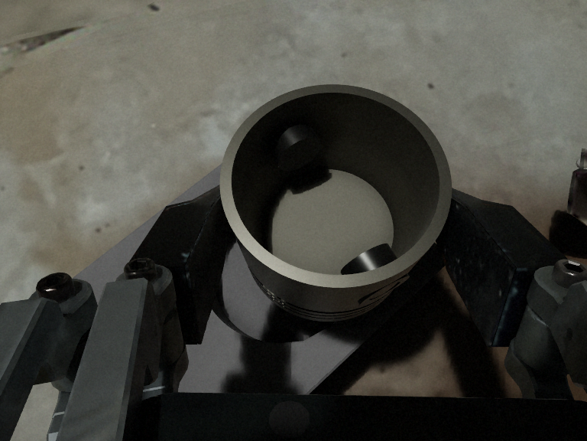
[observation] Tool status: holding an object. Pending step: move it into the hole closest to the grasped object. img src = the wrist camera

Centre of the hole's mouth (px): (278, 257)
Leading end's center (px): (325, 240)
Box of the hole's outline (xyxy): [197, 182, 361, 342]
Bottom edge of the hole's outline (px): (277, 344)
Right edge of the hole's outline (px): (362, 256)
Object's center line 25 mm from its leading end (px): (328, 213)
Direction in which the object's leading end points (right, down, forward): [0.02, 0.40, 0.92]
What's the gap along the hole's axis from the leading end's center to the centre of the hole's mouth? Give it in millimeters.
Can't tell exactly when looking along the axis: about 1 to 18 mm. A look from the side would settle it.
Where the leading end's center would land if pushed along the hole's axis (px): (324, 244)
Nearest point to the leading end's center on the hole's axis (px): (277, 253)
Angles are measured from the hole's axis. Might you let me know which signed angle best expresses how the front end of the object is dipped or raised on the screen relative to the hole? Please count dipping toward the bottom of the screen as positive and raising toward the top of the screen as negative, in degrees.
+5°
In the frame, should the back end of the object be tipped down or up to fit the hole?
down
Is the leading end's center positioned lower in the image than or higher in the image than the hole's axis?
Higher
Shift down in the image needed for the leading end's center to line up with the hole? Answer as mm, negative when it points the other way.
5
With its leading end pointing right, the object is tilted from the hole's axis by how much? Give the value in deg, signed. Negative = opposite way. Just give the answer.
-1
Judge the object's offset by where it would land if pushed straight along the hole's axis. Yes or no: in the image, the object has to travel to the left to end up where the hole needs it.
Yes
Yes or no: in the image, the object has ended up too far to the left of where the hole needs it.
No
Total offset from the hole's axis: 19 mm
